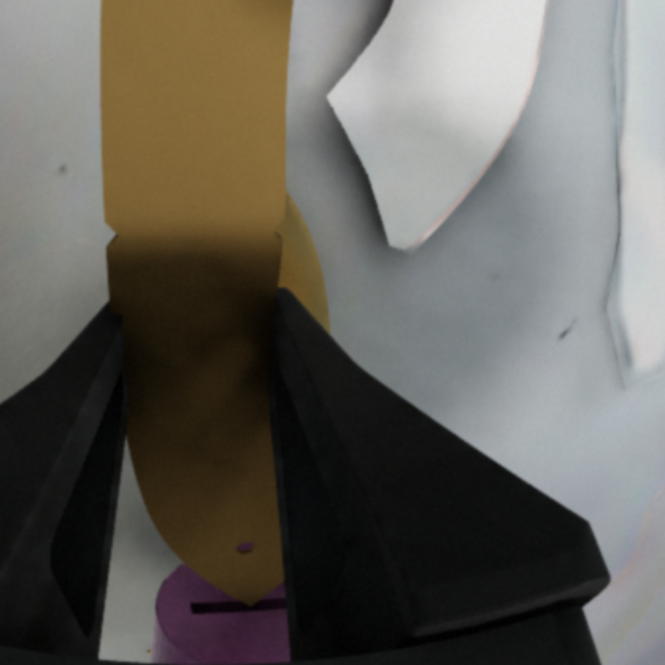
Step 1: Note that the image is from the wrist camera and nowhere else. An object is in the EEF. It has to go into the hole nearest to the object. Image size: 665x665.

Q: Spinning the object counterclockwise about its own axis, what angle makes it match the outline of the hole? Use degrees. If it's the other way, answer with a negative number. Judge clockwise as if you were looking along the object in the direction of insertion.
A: -1
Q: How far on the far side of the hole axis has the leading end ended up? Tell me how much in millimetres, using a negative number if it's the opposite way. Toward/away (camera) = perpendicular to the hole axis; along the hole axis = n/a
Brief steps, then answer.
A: Leading end at [250, 605], hole at [250, 605]
Gap along the axis ≈ 3.5 mm
Pushed straight in, it lands at [248, 612]
Its miss has a component of 7.0 px to the near side
Scale that way ≈ 2.44 px/mm
Offset = 7.0 / 2.44 = 2.9 mm
Final answer: -2.9
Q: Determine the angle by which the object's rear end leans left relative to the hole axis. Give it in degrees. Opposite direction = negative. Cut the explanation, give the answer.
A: +2
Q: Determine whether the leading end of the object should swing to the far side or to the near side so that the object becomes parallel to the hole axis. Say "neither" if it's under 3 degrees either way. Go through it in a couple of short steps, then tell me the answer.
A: If it were straight, the object would be seen about 42° from end-on
It's seen about 31° from end-on
Its rear end leans 42 - 31 = 11° to the near side, so its leading end points to the far side
Final answer: near side
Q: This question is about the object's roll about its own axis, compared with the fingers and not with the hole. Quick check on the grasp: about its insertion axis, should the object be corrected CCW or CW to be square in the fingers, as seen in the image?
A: CW
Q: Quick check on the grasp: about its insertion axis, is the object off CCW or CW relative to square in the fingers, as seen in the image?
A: CCW
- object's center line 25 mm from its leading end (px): [256, 556]
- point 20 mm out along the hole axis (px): [260, 559]
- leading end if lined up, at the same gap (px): [252, 598]
